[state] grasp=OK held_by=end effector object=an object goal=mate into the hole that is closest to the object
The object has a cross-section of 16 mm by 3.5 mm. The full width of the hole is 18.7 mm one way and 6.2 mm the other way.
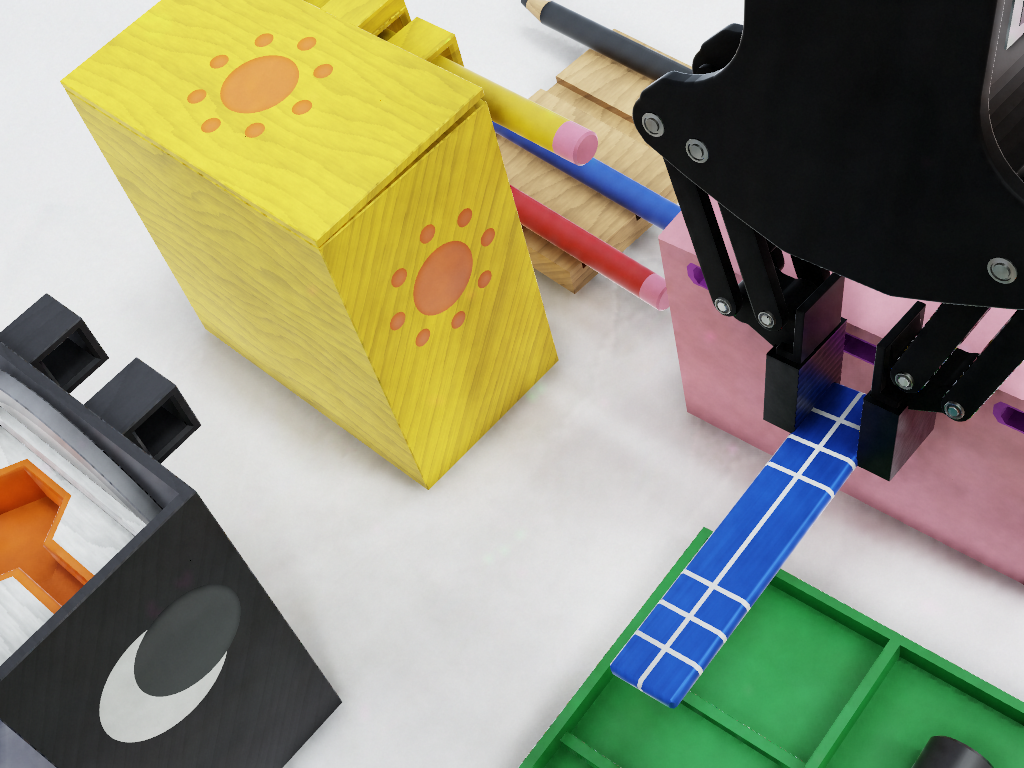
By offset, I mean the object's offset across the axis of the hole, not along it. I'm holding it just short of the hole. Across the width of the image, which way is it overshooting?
To the right.
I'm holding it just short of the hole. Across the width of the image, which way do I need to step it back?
To the left.
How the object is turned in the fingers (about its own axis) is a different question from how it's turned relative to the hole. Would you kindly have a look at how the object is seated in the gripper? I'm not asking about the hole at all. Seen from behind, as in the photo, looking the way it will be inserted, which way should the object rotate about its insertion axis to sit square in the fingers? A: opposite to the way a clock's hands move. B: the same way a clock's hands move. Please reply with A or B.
B
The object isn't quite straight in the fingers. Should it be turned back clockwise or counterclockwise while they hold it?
It should be turned back clockwise, 8 degrees.
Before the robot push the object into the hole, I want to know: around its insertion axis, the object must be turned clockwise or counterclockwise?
Clockwise
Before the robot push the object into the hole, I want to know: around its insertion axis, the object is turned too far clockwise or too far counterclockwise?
Too far counterclockwise
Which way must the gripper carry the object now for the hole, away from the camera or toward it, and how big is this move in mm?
Away from the camera, 2 mm.
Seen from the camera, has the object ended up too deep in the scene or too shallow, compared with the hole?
Too shallow
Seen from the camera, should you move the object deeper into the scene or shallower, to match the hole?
Deeper
